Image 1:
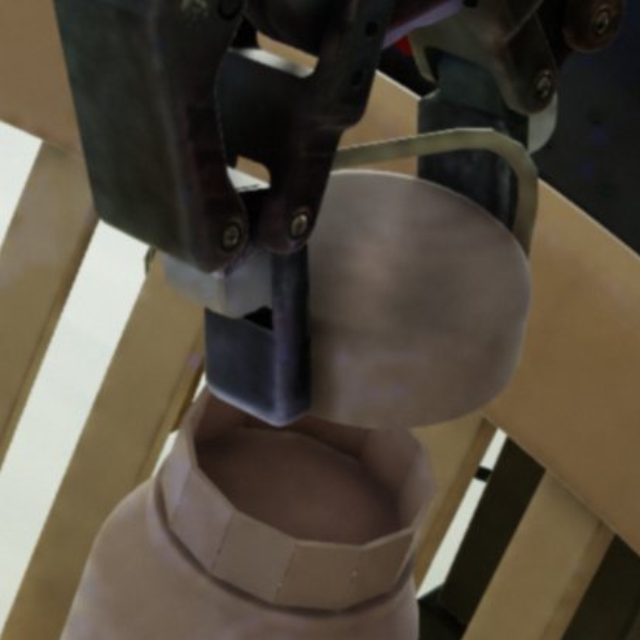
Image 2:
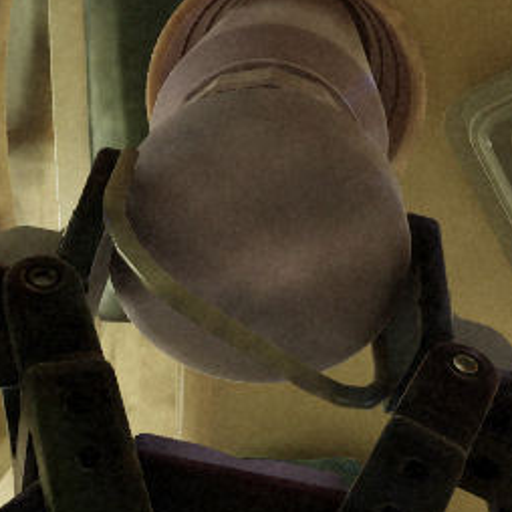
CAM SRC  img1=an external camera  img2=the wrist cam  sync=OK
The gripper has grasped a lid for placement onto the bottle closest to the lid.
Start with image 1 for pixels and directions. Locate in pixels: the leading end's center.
x=368, y=333

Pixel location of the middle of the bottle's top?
x=311, y=454

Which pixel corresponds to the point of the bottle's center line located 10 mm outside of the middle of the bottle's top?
x=324, y=419

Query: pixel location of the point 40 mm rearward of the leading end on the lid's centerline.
x=394, y=165

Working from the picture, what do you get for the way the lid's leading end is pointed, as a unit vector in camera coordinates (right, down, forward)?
[-0.11, 0.79, 0.60]

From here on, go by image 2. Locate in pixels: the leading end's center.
x=259, y=220

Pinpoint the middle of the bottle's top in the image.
x=258, y=183

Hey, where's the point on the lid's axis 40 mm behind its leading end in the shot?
x=251, y=331

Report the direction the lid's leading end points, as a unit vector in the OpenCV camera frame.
[0.06, -0.45, 0.89]

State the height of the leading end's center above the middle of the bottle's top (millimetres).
36.9 mm

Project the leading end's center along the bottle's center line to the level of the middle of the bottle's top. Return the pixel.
x=268, y=173

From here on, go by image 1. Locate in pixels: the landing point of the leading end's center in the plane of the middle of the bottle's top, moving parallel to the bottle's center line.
x=315, y=467

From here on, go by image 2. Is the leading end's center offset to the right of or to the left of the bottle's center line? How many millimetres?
Right, 2.1 mm

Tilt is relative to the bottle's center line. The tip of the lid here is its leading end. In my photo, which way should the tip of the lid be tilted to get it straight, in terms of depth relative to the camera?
Away from the camera

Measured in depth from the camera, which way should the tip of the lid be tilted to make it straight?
Away from the camera

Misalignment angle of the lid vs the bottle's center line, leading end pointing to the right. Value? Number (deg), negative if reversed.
-3

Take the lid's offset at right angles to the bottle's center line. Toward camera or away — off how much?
3.1 mm toward the camera.
